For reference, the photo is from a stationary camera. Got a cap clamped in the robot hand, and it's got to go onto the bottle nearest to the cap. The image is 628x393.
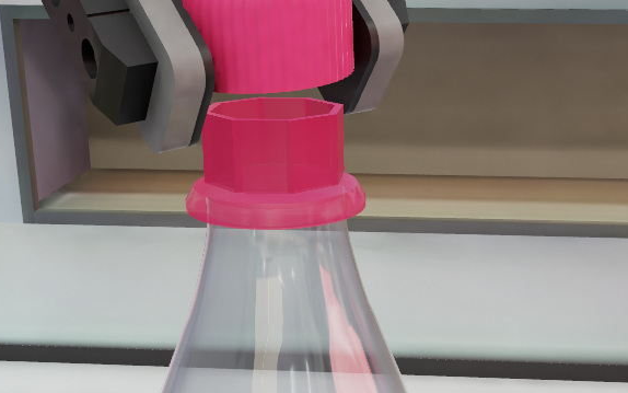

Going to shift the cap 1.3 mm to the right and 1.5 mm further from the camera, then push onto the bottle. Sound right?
No. Swing the cap's back end 5° further from the camera, pivoting on its leading end. Then make that move, and guide it straight on.
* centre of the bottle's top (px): (273, 108)
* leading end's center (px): (264, 71)
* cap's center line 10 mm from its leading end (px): (260, 12)
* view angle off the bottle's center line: 80°
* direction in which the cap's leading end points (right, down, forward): [0.02, 0.92, 0.40]
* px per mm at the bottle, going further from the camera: 1.0
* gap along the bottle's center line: 6.6 mm
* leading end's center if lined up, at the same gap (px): (272, 70)
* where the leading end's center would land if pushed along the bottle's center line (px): (266, 110)
